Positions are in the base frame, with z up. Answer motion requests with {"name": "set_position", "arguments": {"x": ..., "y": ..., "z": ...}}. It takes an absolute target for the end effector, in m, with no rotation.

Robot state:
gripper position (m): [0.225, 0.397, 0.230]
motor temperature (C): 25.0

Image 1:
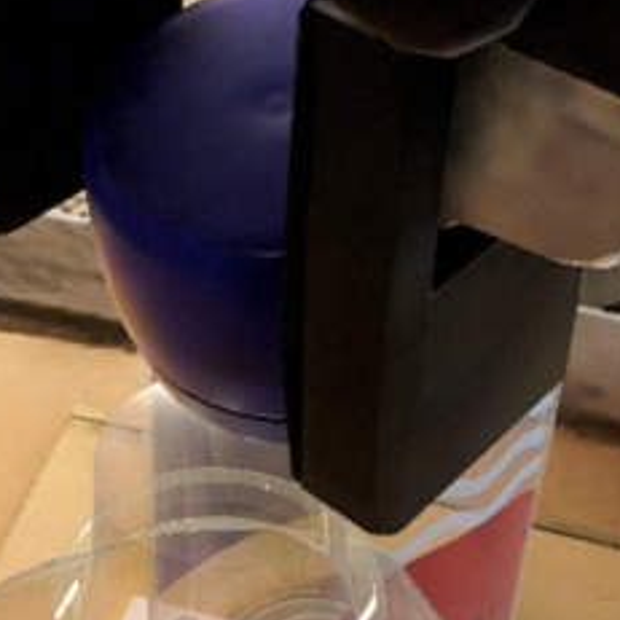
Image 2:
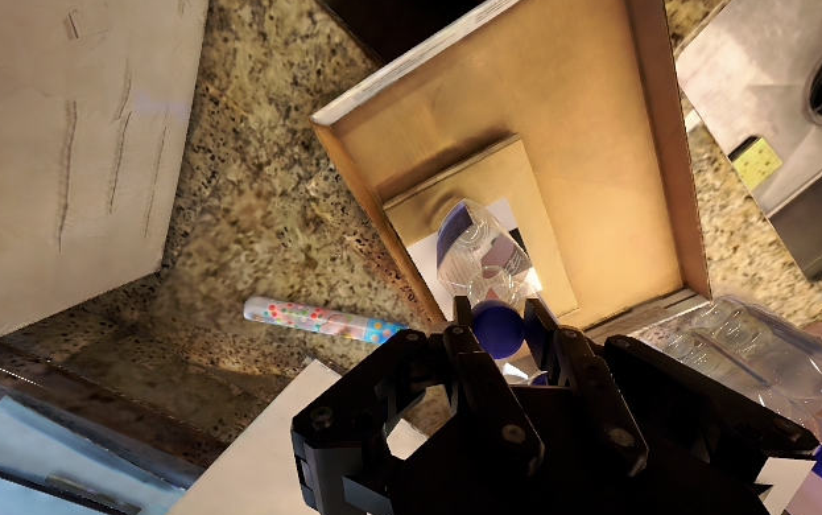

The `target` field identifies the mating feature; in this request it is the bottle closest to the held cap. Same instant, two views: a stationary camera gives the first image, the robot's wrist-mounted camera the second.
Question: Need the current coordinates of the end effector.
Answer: [0.225, 0.397, 0.230]
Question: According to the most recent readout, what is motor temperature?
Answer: 25.0 C
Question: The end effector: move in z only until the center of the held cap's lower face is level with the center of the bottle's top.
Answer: {"name": "set_position", "arguments": {"x": 0.225, "y": 0.397, "z": 0.210}}
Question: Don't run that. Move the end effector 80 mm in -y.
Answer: {"name": "set_position", "arguments": {"x": 0.225, "y": 0.317, "z": 0.230}}
